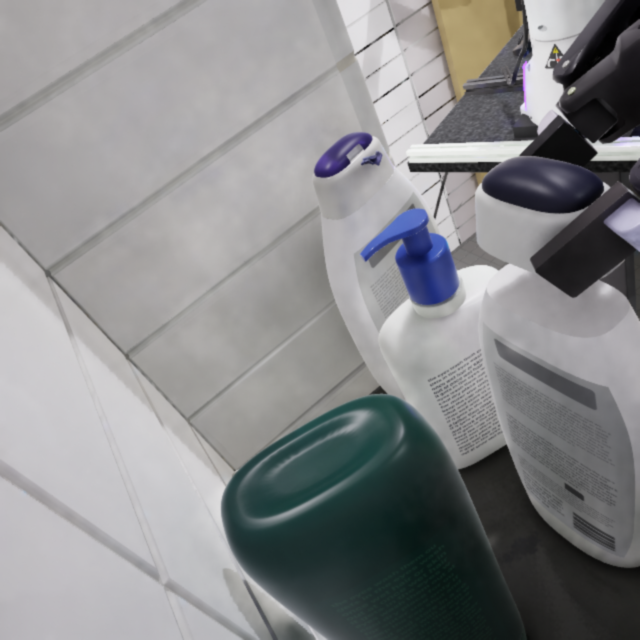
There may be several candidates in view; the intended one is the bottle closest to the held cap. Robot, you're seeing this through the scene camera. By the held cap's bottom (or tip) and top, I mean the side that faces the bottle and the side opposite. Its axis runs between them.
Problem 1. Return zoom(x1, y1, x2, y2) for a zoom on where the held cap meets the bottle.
zoom(360, 130, 630, 400)
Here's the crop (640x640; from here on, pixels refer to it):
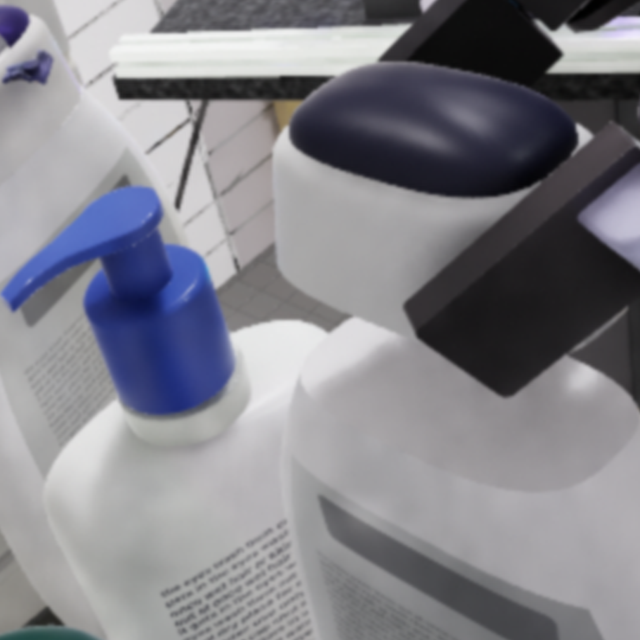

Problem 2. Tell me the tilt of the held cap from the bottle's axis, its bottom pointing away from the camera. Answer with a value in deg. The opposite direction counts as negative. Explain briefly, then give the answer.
If it were straight, the held cap would be seen about 51° from end-on
It's seen about 53° from end-on
Its top leans 53 - 51 = 2° away from the camera, so its bottom points towards the camera
So: -2

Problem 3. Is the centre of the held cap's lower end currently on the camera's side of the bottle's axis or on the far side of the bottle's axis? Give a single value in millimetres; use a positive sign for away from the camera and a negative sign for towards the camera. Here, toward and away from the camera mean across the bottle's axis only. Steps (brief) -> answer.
Bottom at (441, 269), bottle at (456, 391)
Gap along the axis ≈ 26.4 mm
Pushed straight on, it lands at (461, 383)
Its miss has a component of 6.8 px away from the camera
Scale that way ≈ 3.89 px/mm
Offset = 6.8 / 3.89 = 1.7 mm
So: 1.7

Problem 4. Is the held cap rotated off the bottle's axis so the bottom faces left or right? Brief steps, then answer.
Bottom at (441, 269)
30 mm back along its center line: (421, 112)
If it were straight, that would be at (414, 117)
The difference has a component of 7.5 px right
At about 7.21 px/mm, that's 7.5 / 7.21 = 1.0 mm
Its top leans asin(1.0 / 30) = 2° that way, so its bottom points left
So: Left
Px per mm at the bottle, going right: 6.1
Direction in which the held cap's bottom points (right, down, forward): [0.35, 0.71, 0.61]
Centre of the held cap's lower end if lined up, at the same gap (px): (435, 277)
